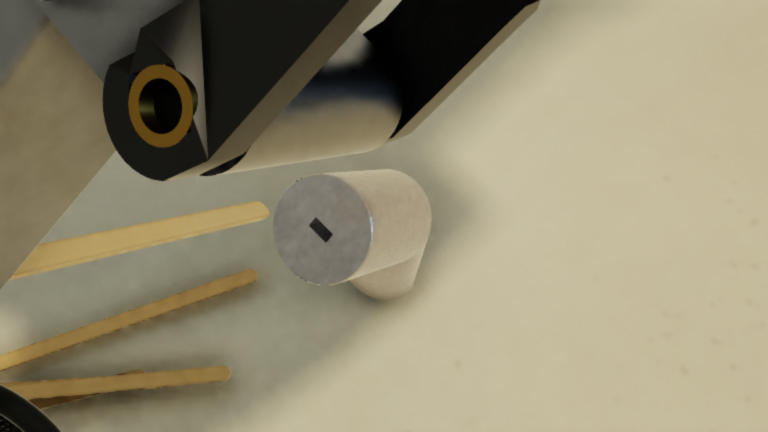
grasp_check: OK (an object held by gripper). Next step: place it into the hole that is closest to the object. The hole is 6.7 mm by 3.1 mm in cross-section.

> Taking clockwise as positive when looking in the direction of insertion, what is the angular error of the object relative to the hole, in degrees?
8.3°
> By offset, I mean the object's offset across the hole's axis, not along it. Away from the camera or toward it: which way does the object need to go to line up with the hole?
toward
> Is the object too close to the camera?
No.
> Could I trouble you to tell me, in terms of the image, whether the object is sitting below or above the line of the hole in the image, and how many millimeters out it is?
Above, 7.3 mm
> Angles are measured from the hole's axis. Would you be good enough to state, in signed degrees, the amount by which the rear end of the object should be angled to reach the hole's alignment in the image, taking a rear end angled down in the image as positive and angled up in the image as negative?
-2.6°
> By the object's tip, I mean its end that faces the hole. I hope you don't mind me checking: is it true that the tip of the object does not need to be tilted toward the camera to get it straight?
Yes
